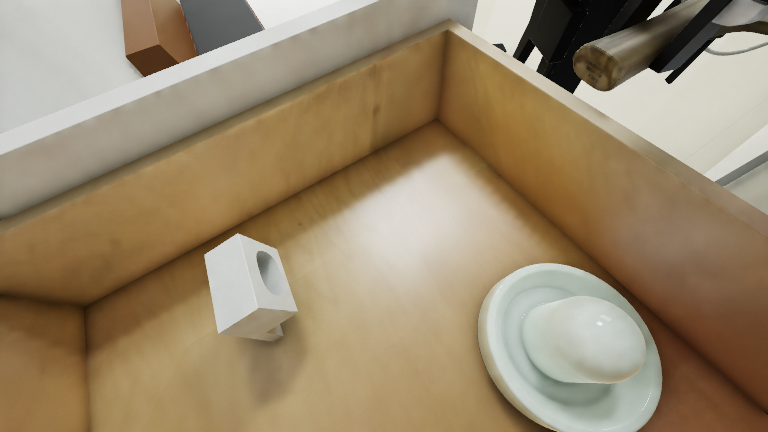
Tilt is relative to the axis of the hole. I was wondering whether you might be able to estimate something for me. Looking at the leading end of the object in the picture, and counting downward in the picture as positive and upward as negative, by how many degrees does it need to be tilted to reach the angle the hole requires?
+7°
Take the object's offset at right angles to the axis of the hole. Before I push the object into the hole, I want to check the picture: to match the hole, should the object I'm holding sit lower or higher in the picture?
higher
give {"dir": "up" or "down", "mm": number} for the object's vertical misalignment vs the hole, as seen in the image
{"dir": "down", "mm": 1}
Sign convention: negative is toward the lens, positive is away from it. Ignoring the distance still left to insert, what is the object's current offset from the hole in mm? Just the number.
-3
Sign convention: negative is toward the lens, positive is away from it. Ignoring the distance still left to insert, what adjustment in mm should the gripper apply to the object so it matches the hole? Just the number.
3
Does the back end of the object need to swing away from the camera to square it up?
No
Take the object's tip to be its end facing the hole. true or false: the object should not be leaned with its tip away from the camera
false
